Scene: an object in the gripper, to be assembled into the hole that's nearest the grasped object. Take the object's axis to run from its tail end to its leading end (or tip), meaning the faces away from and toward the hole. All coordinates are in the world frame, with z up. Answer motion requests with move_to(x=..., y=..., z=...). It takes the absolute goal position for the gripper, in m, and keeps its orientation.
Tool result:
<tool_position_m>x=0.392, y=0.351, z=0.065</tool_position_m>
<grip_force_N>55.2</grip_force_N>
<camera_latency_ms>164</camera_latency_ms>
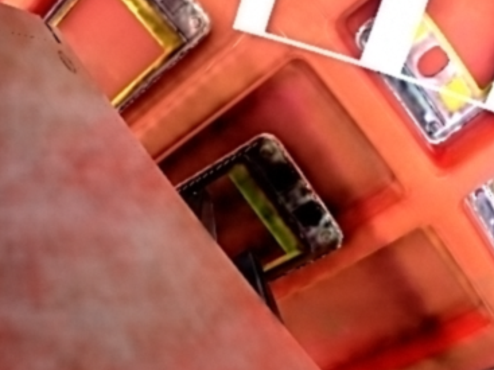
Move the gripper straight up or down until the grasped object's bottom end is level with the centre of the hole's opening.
move_to(x=0.392, y=0.351, z=0.059)

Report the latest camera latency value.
164 ms

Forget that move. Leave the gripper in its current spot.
move_to(x=0.392, y=0.351, z=0.065)
